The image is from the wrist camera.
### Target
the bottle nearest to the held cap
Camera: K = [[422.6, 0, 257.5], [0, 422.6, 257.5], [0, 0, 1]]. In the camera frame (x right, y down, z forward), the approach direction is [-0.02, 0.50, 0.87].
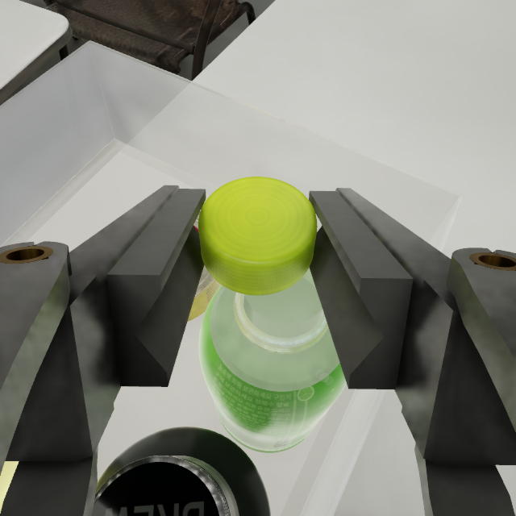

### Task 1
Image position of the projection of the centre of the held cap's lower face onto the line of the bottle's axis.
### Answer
(289, 263)

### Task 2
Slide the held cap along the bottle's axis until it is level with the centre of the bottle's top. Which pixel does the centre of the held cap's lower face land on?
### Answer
(256, 266)

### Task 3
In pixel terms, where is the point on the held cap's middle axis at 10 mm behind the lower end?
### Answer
(257, 223)

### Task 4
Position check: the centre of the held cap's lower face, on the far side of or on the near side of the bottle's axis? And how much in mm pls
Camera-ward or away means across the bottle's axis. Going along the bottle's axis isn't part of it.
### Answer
4.3 mm to the far side

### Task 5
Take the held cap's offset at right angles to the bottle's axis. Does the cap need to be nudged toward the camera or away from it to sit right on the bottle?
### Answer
Toward it

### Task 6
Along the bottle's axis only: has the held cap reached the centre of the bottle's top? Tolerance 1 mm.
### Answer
No

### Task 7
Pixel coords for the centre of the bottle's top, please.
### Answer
(286, 282)

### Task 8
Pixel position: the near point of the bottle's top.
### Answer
(283, 324)

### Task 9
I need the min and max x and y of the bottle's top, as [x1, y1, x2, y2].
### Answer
[242, 244, 330, 323]

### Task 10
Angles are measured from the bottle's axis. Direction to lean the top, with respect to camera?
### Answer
Toward the camera.

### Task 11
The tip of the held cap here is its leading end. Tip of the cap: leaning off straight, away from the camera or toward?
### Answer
Toward

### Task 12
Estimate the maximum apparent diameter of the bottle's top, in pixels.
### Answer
89

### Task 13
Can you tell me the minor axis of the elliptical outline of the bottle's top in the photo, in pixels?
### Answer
78

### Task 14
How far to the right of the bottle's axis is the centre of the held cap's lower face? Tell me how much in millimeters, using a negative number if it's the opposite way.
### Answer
-9.1

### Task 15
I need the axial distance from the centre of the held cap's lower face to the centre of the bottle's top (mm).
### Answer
10.9

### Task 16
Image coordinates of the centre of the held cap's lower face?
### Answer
(257, 247)
